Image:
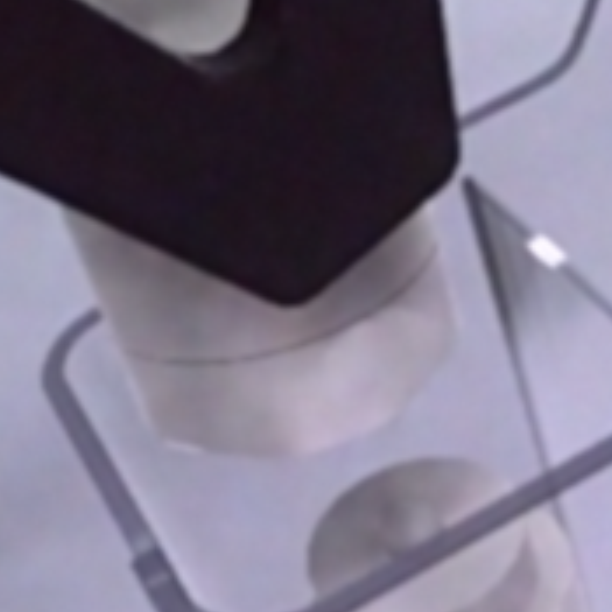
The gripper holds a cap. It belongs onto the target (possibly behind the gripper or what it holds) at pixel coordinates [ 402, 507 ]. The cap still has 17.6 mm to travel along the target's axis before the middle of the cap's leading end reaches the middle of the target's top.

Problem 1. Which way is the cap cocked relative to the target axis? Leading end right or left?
Left
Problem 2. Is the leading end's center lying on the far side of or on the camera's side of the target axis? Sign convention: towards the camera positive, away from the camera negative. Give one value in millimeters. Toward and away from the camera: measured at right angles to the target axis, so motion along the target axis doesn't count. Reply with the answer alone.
0
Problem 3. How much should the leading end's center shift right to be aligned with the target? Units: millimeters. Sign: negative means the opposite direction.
3
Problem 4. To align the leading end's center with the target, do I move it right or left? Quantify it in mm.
Right, 3 mm
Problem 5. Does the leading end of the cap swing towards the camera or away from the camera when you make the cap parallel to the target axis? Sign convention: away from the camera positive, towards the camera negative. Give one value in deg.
10
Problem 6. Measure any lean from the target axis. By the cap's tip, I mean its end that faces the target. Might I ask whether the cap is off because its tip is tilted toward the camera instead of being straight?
Yes
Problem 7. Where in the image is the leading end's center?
[302, 366]
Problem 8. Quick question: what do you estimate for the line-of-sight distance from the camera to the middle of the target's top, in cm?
12.6 cm
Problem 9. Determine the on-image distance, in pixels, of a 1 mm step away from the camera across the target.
8.4
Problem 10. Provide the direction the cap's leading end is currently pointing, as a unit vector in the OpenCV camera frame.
[0.22, 0.76, 0.61]
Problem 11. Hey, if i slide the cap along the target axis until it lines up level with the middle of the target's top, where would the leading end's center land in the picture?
[368, 525]
